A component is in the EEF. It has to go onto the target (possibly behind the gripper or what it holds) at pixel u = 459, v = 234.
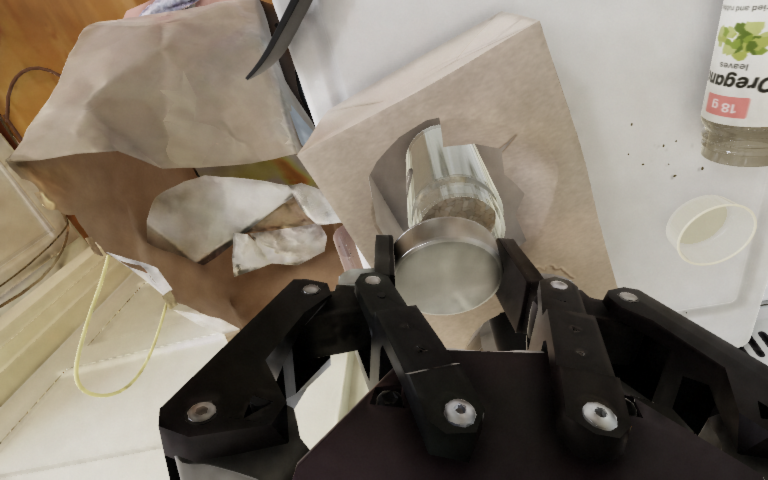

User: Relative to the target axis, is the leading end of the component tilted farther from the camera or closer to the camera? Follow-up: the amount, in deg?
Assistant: closer, 9 deg
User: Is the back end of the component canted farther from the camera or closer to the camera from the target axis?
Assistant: farther
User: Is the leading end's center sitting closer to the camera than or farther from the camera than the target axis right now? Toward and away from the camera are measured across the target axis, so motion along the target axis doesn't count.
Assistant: farther
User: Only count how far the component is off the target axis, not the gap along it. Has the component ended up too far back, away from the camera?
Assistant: Yes
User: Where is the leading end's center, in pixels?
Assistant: (443, 258)
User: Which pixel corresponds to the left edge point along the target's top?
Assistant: (414, 243)
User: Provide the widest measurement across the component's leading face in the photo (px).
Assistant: 108 px
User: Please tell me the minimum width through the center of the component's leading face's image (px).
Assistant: 77 px
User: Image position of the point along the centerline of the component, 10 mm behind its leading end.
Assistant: (446, 275)
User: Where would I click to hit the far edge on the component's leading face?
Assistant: (451, 293)
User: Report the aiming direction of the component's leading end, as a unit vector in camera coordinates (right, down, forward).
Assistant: [-0.01, -0.66, 0.76]
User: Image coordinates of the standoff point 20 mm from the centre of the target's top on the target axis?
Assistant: (465, 261)
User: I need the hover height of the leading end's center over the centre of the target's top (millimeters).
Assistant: 9.0 mm
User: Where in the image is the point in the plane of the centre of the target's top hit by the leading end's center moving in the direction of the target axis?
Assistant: (441, 246)
